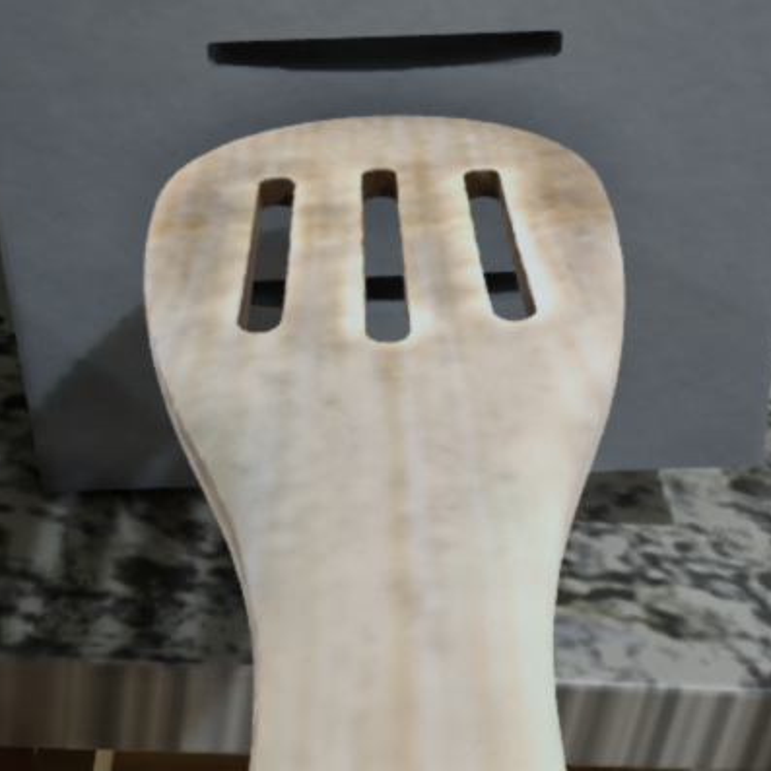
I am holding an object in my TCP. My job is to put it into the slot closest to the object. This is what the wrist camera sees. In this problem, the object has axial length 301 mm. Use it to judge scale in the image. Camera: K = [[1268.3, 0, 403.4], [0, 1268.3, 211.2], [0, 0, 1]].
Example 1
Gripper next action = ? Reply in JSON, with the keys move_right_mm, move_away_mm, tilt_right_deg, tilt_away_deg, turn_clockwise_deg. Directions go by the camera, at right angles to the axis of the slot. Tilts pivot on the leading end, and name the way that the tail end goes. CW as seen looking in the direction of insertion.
{"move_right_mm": 1.4, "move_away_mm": -6.6, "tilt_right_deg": -1, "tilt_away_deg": 1, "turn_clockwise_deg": 0}
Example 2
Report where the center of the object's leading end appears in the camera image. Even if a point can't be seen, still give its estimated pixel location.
(376, 125)
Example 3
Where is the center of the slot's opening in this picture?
(385, 56)
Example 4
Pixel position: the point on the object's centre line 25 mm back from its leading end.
(379, 184)
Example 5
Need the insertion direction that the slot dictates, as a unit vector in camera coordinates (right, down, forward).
[-0.02, -0.40, 0.91]
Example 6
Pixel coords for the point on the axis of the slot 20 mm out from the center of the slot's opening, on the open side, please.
(386, 96)
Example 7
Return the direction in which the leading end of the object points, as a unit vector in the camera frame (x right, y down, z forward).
[-0.03, -0.38, 0.92]
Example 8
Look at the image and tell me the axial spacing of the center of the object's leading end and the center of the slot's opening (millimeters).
14 mm
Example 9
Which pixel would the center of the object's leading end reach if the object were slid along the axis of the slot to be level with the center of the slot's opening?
(376, 95)
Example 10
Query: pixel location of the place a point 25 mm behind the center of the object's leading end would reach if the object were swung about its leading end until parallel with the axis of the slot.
(377, 188)
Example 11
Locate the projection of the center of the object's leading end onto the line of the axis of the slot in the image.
(385, 84)
